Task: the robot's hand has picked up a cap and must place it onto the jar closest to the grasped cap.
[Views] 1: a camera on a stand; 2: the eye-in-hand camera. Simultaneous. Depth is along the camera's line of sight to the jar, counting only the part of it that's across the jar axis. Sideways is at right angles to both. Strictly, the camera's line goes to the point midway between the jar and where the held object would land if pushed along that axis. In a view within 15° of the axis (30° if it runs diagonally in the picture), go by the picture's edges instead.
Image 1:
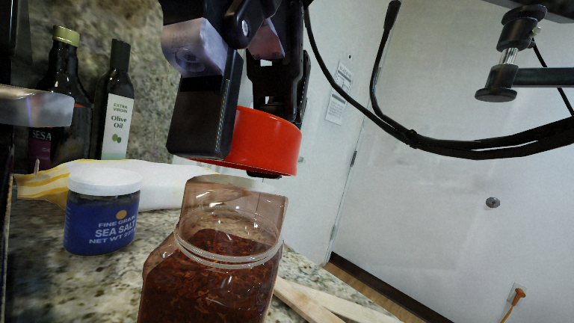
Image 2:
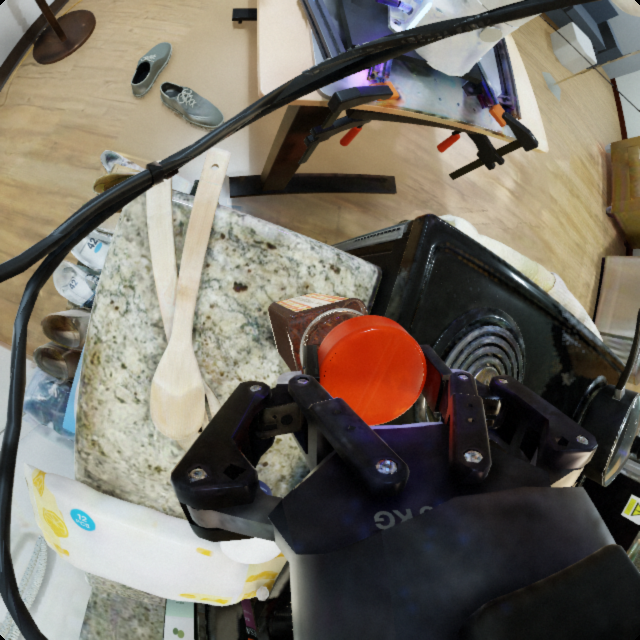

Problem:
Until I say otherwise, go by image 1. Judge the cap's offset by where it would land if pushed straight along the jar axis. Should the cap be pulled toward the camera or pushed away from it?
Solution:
pushed
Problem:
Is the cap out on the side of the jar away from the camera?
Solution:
No
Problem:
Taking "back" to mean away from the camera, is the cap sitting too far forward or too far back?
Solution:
too far forward
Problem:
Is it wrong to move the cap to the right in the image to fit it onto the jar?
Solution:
No
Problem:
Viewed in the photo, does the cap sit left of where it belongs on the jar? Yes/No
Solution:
Yes
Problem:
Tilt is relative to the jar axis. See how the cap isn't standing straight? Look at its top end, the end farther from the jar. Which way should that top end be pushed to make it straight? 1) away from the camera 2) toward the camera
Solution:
2
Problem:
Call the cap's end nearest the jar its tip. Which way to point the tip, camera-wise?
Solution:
Away from the camera.
